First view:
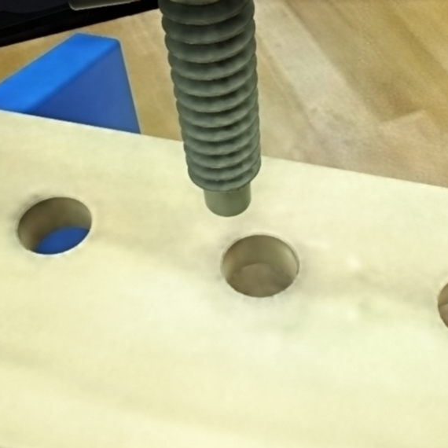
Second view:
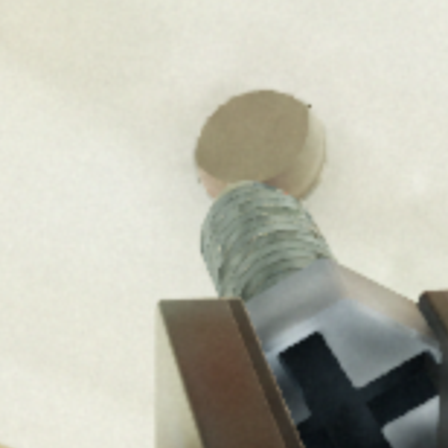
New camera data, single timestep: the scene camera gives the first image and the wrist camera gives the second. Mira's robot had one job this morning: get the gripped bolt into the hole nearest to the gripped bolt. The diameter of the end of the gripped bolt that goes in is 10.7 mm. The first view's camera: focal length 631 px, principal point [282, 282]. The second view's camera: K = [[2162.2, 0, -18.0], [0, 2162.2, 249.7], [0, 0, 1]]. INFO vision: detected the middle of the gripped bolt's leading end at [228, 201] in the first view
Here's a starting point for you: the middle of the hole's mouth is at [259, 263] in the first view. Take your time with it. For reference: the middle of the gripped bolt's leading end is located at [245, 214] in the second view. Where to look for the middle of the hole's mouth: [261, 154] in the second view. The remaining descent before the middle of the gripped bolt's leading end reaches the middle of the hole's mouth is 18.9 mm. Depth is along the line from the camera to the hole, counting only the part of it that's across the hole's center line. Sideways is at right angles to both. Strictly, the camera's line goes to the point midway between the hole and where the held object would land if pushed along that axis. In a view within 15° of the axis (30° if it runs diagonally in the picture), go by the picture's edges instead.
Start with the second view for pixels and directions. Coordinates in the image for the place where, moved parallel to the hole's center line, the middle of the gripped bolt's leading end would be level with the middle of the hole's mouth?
[217, 152]
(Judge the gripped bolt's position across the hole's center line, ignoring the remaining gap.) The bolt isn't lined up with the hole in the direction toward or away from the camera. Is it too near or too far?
Too near
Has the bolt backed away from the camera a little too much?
No
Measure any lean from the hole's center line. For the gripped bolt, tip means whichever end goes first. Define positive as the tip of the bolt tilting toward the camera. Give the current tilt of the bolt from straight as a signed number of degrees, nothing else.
-2
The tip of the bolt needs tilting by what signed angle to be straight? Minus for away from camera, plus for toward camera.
+2°
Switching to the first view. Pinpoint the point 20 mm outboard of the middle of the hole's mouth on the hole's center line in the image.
[257, 192]
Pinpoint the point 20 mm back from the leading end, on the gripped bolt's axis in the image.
[217, 99]
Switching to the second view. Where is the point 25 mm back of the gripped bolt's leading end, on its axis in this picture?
[288, 302]
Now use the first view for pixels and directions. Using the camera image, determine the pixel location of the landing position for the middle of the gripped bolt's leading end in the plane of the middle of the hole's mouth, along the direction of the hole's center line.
[234, 267]
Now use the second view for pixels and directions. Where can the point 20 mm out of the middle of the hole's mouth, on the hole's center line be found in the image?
[294, 219]
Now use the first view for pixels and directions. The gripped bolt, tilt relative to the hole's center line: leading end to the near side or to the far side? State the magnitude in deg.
near side, 2°
